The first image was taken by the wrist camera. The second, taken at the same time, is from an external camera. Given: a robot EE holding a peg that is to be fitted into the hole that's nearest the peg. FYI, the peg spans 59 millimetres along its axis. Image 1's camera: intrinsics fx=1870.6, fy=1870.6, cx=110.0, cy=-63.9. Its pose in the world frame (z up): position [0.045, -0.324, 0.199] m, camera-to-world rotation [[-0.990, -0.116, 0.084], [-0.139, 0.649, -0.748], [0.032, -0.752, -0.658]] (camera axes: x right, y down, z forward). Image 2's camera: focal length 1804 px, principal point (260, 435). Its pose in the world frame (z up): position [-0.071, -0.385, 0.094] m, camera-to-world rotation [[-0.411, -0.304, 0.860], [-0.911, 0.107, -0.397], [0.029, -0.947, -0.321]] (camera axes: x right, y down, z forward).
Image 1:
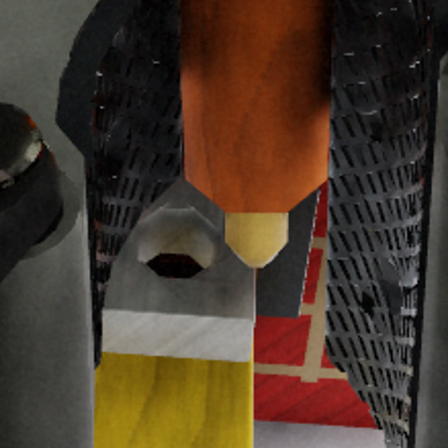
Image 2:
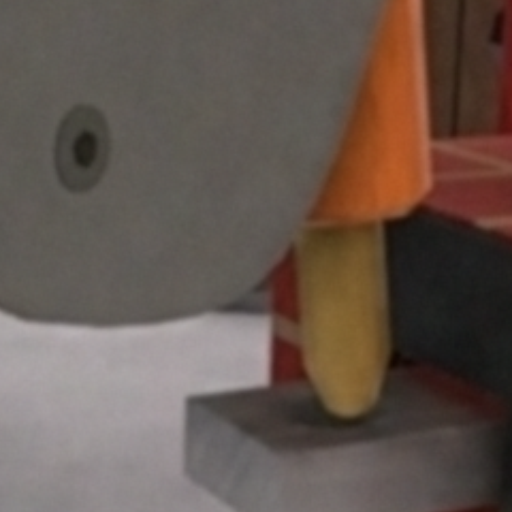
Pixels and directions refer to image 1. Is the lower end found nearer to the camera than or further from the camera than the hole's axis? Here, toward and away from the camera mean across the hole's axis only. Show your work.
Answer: Image 1: lower end at (256, 255), hole at (176, 243)
Image 2: lower end at (350, 410), hole at (330, 409)
Let g be the gap along the axis, d the offset away from image 1's camera, and s the offset to the right in image 1
s ≈ 8.0 mm
In image 1 it looks -0.4 mm out along the axis: 0.64 g + 0.77 d - 0.03 s = -0.4
In image 2 it looks 0.1 mm out along the axis: 0.95 g + 0.14 d - 0.27 s = 0.1
Solving: g = 2.7 mm, d = -2.5 mm
Final answer: nearer

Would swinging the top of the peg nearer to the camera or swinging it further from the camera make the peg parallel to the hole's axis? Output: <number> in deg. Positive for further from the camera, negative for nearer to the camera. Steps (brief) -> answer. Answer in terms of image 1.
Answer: Lower end at (256, 255)
30 mm back along its center line: (255, 58)
If it were straight, that would be at (284, 38)
The difference has a component of 20.9 px nearer to the camera
At about 7.9 px/mm, that's 20.9 / 7.9 = 2.6 mm
Its top leans asin(2.6 / 30) = 5° that way, so its lower end points further from the camera
Final answer: 5

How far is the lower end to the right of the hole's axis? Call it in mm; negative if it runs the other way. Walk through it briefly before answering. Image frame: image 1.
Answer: Lower end at (256, 255), hole at (176, 243)
Gap along the axis ≈ 2.7 mm
Pushed straight in, it lands at (253, 272)
Its miss has a component of 79.9 px to the right
Scale that way ≈ 9.94 px/mm
Offset = 79.9 / 9.94 = 8.0 mm
Final answer: 8.0

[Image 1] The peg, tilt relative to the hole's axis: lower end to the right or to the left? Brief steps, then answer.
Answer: Lower end at (256, 255)
30 mm back along its center line: (255, 58)
If it were straight, that would be at (284, 38)
The difference has a component of 26.8 px to the left
At about 11.37 px/mm, that's 26.8 / 11.37 = 2.4 mm
Its top leans asin(2.4 / 30) = 5° that way, so its lower end points to the right
Final answer: right

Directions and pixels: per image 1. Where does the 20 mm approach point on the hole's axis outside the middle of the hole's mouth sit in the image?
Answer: (188, 107)

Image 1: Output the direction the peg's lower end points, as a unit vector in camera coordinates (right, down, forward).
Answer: [0.06, 0.70, 0.71]

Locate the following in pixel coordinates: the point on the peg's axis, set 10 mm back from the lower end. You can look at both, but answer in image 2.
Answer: (341, 278)

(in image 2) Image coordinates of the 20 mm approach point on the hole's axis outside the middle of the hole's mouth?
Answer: (340, 158)

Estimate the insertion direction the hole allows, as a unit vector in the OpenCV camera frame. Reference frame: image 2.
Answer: [-0.03, 0.95, 0.32]

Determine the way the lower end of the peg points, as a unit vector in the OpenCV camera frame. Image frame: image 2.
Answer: [0.08, 0.95, 0.29]

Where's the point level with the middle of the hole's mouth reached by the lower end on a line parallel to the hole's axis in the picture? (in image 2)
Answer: (349, 444)
